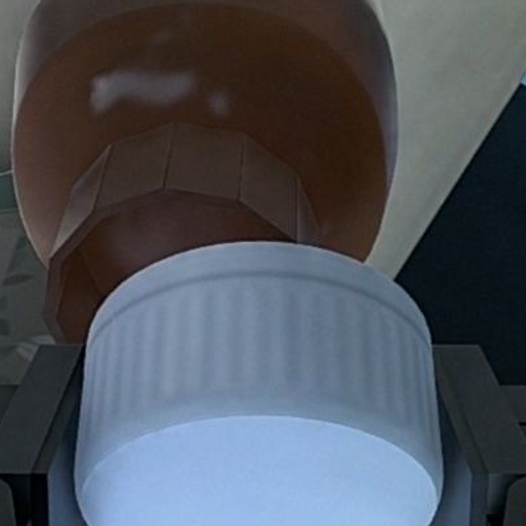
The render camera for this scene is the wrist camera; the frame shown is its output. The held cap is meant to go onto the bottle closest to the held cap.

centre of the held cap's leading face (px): [259, 341]
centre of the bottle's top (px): [181, 310]
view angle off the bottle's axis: 34 degrees
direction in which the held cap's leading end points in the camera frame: [-0.01, -0.75, 0.67]
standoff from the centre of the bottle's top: 7 mm
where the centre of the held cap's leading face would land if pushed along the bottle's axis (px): [261, 307]
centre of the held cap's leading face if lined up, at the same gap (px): [176, 343]
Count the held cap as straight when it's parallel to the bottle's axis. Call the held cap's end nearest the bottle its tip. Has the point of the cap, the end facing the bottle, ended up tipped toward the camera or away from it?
Toward the camera
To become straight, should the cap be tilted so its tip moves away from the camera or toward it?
It should be tilted so its tip moves away from the camera.
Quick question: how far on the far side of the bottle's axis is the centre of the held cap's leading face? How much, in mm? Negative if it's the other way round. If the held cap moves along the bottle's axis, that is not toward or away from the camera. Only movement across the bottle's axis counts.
-1
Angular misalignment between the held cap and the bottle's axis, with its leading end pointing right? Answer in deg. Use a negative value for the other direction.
-3
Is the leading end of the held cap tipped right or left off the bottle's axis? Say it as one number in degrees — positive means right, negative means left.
-3
